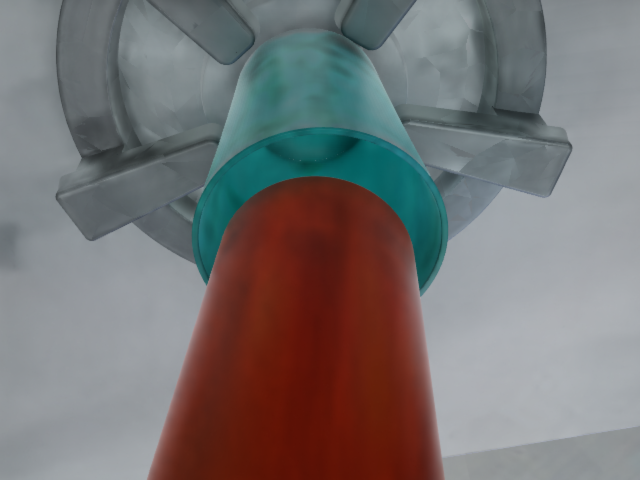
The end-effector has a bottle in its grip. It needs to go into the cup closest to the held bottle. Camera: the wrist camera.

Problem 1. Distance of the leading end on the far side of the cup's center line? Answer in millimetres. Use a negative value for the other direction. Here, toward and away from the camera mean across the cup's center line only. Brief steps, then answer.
Leading end at (316, 262), cup at (320, 244)
Gap along the axis ≈ 4.8 mm
Pushed straight in, it lands at (315, 247)
Its miss has a component of 2.5 px away from the camera
Scale that way ≈ 4.27 px/mm
Offset = 2.5 / 4.27 = 0.6 mm
Final answer: 0.6
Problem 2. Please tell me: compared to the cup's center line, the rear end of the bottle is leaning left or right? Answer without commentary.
left
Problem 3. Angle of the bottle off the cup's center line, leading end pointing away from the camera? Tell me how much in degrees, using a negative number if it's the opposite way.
8
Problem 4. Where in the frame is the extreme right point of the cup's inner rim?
(442, 236)
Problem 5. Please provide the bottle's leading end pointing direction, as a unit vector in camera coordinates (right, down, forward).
[0.04, -0.46, 0.89]
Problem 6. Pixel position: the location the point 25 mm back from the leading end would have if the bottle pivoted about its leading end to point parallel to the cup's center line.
(322, 359)
